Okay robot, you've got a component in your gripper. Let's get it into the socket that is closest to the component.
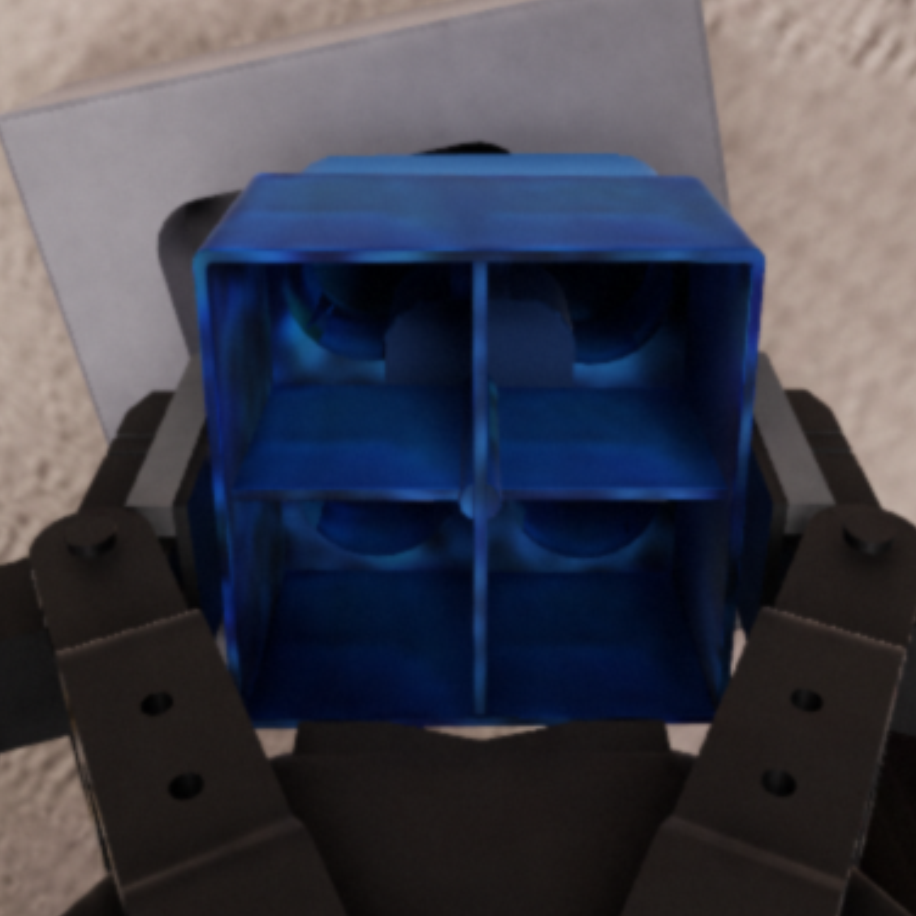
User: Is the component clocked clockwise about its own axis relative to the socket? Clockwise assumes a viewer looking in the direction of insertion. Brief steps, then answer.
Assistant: Across its leading end, its midline runs from [295, 340] to [661, 338]
Matched to the socket, that would run from [301, 374] to [659, 303]
So it's rolled about 12° clockwise
Answer: yes
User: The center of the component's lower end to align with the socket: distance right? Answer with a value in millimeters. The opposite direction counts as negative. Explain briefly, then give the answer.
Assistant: Leading end at [479, 339], socket at [377, 352]
Gap along the axis ≈ 0.9 mm
Pushed straight in, it lands at [479, 337]
Its miss has a component of 99.6 px right
Scale that way ≈ 6.13 px/mm
Offset = 99.6 / 6.13 = 16.2 mm
Answer: -16.2
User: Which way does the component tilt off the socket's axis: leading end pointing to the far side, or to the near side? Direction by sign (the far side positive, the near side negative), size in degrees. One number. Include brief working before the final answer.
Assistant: If it were straight, the component would be seen about 21° from end-on
It's seen about 20° from end-on
Its back end leans 21 - 20 = 1° to the near side, so its leading end points to the far side
Answer: 1
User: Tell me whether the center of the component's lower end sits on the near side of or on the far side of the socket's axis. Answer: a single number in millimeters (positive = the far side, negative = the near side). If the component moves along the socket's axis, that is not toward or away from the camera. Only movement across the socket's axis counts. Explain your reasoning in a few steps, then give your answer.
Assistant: Leading end at [479, 339], socket at [377, 352]
Gap along the axis ≈ 0.9 mm
Pushed straight in, it lands at [479, 337]
Its miss has a component of 26.9 px to the near side
Scale that way ≈ 5.71 px/mm
Offset = 26.9 / 5.71 = 4.7 mm
Answer: -4.7
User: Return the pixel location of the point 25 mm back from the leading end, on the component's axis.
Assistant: [479, 399]
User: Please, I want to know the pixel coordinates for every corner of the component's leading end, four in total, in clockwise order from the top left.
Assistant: [285, 154], [671, 153], [652, 505], [305, 506]
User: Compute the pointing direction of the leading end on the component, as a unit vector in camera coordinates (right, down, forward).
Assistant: [-0.01, -0.34, 0.94]
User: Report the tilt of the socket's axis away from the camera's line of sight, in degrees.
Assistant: 22
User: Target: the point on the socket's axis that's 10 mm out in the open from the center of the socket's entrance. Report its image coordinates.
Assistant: [371, 376]
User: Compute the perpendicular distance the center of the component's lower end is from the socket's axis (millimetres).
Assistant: 16.9
